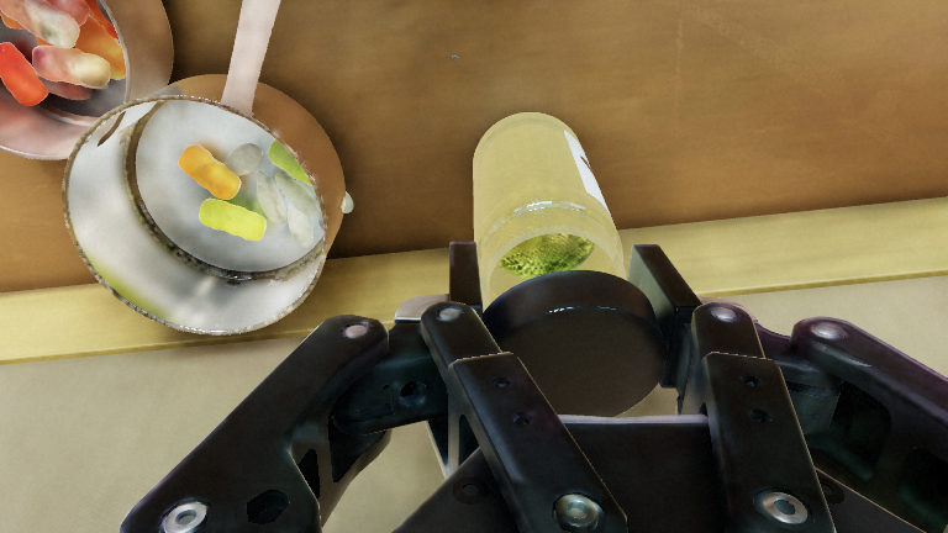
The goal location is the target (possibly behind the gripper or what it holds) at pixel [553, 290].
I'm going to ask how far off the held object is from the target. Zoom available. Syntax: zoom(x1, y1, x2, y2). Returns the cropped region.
zoom(350, 150, 690, 490)
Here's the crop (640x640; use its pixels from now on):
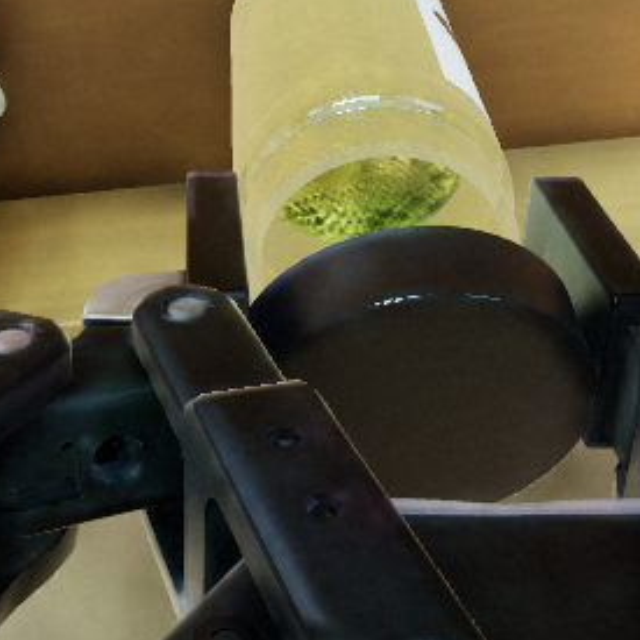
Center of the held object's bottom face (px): (402, 349)
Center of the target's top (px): (382, 264)
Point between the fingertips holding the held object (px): (378, 235)
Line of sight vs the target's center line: 35 degrees
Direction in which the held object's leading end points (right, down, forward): [-0.06, -0.67, 0.74]

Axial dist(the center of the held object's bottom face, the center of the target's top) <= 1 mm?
No
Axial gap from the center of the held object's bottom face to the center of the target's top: 15.6 mm
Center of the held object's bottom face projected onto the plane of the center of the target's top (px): (387, 280)
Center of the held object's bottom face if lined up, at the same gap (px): (396, 332)

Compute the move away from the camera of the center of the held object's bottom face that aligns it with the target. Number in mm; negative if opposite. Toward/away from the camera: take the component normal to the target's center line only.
-2.9

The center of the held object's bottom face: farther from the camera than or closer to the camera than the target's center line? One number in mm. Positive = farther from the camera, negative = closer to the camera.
+2.9

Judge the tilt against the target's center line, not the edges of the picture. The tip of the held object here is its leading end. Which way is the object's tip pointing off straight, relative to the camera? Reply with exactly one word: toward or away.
toward

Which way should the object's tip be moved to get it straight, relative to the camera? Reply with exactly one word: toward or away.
away
